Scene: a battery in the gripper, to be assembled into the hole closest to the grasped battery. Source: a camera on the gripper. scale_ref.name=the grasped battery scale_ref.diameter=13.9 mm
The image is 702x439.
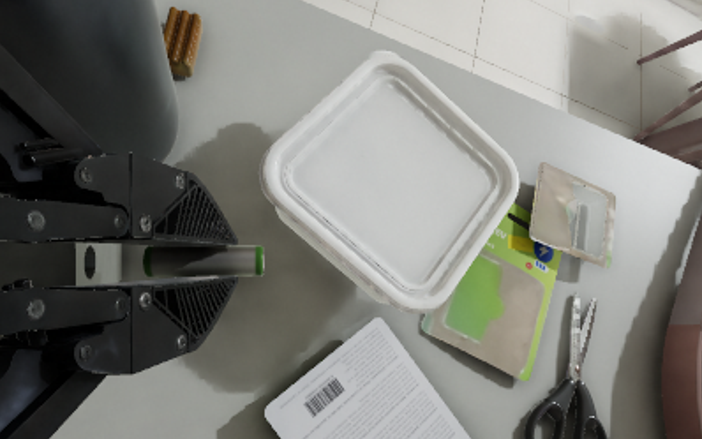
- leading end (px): x=144, y=261
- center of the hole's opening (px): x=90, y=262
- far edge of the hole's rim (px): x=95, y=262
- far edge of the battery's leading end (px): x=149, y=261
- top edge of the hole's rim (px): x=90, y=245
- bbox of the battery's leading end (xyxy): [139, 246, 149, 276]
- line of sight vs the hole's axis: 74°
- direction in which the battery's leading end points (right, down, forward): [-0.97, 0.00, -0.26]
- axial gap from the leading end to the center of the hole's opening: 22 mm
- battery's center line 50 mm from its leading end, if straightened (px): x=263, y=261
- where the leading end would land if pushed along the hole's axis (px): x=86, y=261
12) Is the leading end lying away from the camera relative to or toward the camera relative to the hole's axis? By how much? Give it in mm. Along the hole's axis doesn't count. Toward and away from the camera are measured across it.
Unclear from this view: somewhere between 8 mm toward and 2 mm away. A closer look or another angle would help.
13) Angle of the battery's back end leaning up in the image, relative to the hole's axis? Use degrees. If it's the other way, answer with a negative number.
0
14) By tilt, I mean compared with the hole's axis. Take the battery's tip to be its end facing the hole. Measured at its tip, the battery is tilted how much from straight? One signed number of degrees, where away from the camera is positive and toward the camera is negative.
+4°
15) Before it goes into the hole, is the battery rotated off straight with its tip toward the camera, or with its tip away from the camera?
It's rotated with its tip away from the camera.
